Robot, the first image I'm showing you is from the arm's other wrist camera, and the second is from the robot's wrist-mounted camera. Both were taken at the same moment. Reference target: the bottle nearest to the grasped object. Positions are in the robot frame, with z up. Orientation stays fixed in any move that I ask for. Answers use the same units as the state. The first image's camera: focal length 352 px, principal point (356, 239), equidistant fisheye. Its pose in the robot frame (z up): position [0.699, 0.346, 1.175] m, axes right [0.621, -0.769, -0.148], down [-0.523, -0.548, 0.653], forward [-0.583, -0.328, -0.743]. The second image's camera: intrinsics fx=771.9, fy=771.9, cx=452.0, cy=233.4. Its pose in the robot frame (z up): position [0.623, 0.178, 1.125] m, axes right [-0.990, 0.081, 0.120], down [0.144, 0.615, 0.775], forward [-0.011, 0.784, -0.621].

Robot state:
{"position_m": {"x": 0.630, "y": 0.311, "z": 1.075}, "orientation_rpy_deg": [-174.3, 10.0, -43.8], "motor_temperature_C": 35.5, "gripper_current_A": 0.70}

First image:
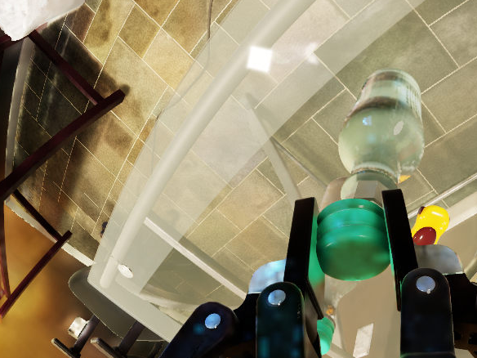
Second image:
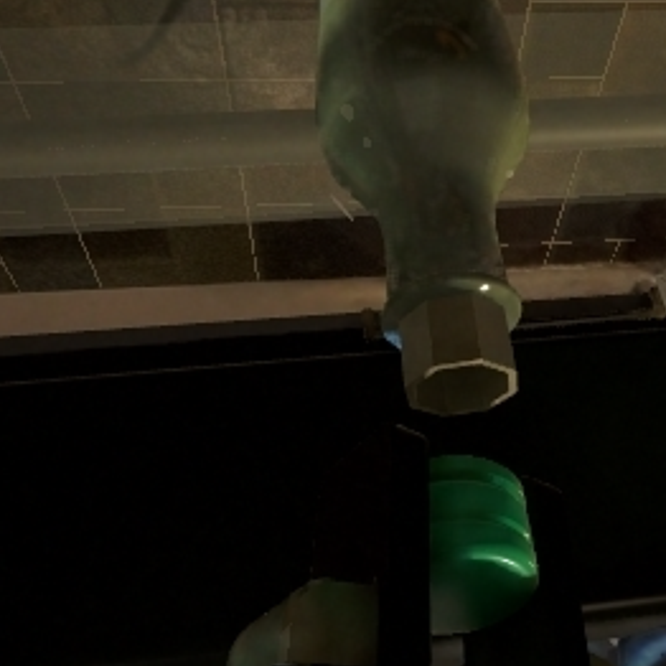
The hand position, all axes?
{"x": 0.630, "y": 0.311, "z": 1.075}
